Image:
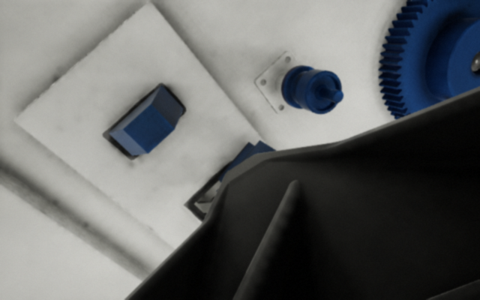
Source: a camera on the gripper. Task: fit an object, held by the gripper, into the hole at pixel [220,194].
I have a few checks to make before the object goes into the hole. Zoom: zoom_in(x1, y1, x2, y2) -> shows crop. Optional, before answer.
zoom_in(180, 80, 340, 240)
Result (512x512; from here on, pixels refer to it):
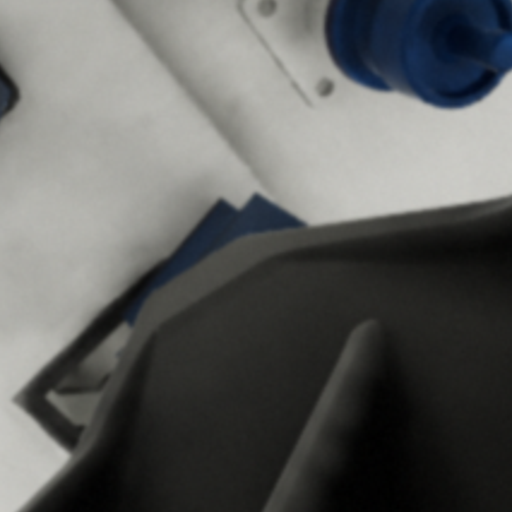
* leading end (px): (196, 277)
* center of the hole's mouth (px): (131, 366)
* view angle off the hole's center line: 31 deg
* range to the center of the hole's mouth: 12.3 cm
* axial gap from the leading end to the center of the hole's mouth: 2.8 mm
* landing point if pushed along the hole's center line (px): (187, 268)
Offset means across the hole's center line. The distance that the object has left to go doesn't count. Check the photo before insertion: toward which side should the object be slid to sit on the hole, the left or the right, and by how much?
The left, 6.8 mm
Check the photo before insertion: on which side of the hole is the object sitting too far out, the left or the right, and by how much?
The right, 6.8 mm
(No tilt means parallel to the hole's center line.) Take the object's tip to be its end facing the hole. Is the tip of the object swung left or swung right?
It's swung right.
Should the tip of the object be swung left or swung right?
It should be swung left.
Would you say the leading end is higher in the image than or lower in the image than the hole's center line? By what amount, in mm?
10.7 mm higher
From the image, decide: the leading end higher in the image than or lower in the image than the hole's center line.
higher
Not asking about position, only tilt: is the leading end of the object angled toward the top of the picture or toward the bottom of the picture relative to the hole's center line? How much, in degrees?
4 deg down
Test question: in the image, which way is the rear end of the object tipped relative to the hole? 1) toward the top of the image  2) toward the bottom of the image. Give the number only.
1
